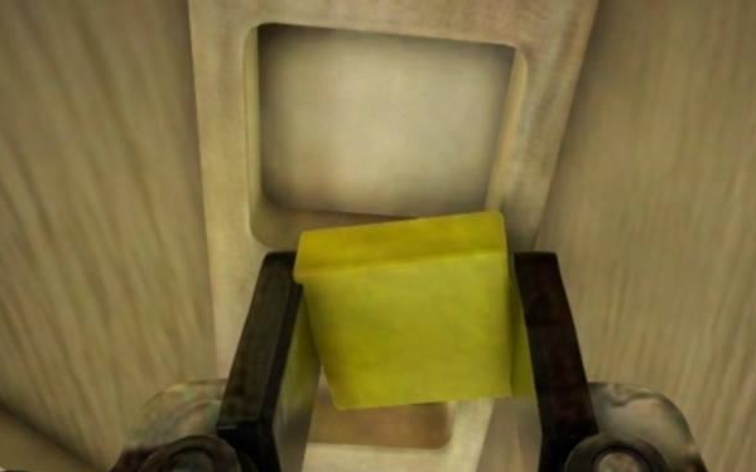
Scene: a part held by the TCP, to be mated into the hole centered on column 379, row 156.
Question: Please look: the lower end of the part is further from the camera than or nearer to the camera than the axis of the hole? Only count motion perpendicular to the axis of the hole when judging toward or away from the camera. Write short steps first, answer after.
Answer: Leading end at x=414, y=293, hole at x=379, y=156
Gap along the axis ≈ 3.5 mm
Pushed straight in, it lands at x=413, y=279
Its miss has a component of 122.3 px further from the camera
Scale that way ≈ 5.04 px/mm
Offset = 122.3 / 5.04 = 24.3 mm
So: further
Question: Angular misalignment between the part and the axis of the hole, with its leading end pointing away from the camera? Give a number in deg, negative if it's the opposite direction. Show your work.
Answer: If it were straight, the part would be seen about 42° from end-on
It's seen about 42° from end-on
Its tail end leans 42 - 42 = 0°
So: 0
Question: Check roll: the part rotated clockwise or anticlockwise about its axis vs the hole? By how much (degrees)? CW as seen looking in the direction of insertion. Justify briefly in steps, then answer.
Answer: Across its leading end, its midline runs from x=321, y=302 to x=508, y=284
Matched to the hole, that would run from x=319, y=284 to x=507, y=302
So it's rolled about 15° anticlockwise
So: anticlockwise, 15°
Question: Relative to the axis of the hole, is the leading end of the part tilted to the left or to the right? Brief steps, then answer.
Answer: Leading end at x=414, y=293
10 mm back along its center line: x=413, y=336
If it were straight, that would be at x=414, y=336
The difference has a component of 1.9 px to the left
At about 6.41 px/mm, that's 1.9 / 6.41 = 0.3 mm
Its tail end leans asin(0.3 / 10) = 2° that way, so its leading end points to the right
So: right
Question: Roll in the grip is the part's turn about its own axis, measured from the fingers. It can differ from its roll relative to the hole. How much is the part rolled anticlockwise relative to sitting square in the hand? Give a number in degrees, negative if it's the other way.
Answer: 7
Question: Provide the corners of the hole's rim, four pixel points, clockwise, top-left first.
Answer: x=243, y=19, x=536, y=47, x=487, y=265, x=249, y=247
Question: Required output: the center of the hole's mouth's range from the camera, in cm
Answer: 11.6 cm
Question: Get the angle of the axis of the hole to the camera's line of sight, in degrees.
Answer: 32°
